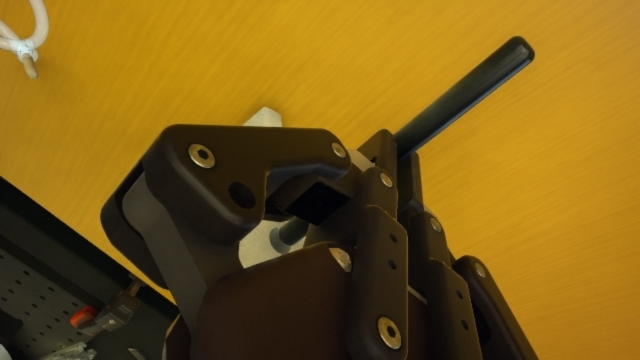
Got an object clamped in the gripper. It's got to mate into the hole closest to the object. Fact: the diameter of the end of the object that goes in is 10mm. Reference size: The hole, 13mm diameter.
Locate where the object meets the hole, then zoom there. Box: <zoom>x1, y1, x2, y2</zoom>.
<zoom>240, 180, 340, 280</zoom>
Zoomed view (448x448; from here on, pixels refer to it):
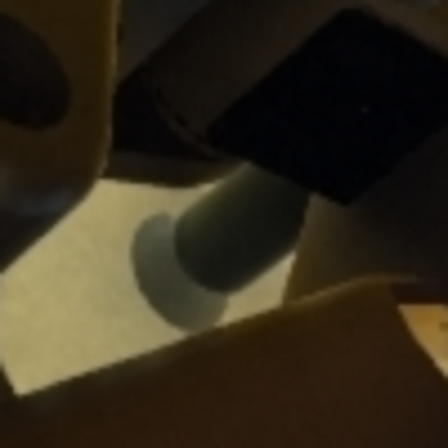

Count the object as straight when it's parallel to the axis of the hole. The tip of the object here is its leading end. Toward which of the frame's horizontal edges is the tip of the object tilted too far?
Toward the bottom edge

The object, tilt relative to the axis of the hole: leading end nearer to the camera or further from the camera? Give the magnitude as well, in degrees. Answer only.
3° nearer

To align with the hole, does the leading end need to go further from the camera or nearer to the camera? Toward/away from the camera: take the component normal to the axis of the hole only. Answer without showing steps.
further
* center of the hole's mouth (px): [181, 271]
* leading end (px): [199, 262]
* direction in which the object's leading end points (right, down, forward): [-0.65, 0.55, 0.51]
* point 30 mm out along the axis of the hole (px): [385, 156]

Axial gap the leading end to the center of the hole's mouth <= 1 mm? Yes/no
no
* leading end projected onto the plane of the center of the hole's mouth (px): [164, 281]
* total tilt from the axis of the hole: 8°
